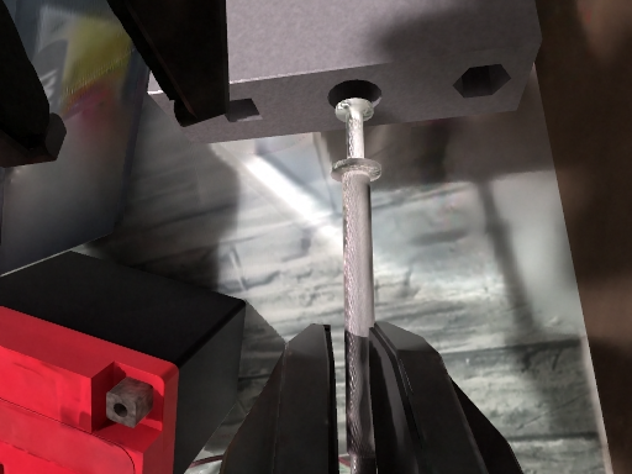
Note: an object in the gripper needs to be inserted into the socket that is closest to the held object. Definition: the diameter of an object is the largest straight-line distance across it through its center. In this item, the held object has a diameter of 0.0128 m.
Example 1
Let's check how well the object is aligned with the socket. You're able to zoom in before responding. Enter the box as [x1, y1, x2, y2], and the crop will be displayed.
[240, 80, 490, 330]
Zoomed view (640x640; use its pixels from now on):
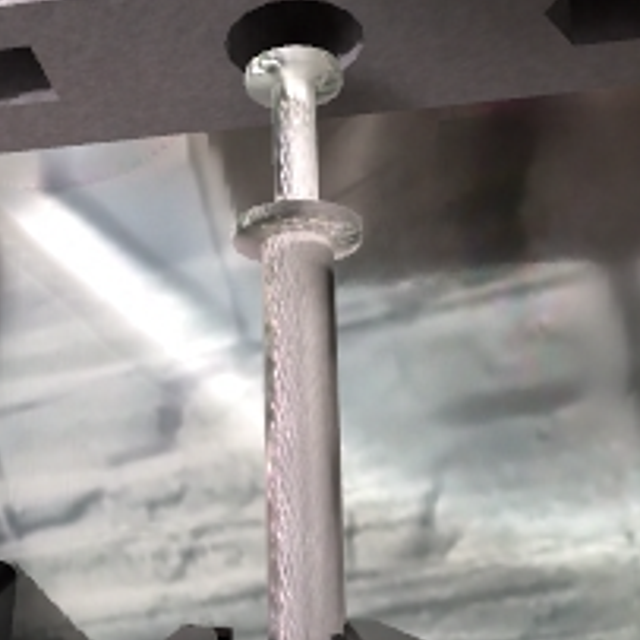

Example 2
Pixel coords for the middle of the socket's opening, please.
x=294, y=43

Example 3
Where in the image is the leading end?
x=293, y=72

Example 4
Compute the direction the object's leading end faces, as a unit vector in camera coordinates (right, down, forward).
[0.00, -0.96, 0.26]

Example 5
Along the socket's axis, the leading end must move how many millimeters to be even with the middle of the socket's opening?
1.1 mm

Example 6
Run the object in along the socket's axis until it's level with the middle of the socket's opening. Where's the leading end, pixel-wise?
x=293, y=63

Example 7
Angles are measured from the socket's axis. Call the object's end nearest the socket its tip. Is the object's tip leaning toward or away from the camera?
It's leaning toward the camera.

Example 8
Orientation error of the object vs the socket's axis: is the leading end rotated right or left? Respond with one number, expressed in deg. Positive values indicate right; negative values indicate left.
0

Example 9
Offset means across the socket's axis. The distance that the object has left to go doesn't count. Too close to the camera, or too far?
Too far.
